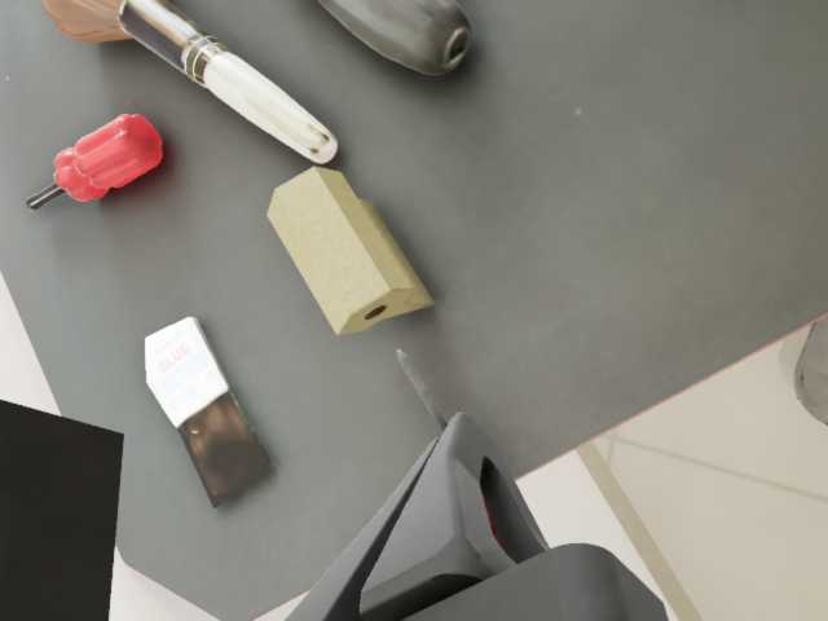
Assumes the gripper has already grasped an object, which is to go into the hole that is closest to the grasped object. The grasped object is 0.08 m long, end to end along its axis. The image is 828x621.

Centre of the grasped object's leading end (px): (397, 349)
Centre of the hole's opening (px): (375, 312)
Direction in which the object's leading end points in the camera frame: [-0.51, -0.83, 0.23]
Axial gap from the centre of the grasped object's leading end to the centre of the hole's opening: 14 mm
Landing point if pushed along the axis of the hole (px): (371, 306)
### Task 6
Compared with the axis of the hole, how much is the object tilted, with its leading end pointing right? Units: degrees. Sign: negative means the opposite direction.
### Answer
0
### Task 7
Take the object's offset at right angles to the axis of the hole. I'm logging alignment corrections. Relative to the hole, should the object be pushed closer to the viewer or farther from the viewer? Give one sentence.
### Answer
It should be pushed farther from the viewer.
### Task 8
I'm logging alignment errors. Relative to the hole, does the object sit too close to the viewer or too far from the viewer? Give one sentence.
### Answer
It sits too close to the viewer.
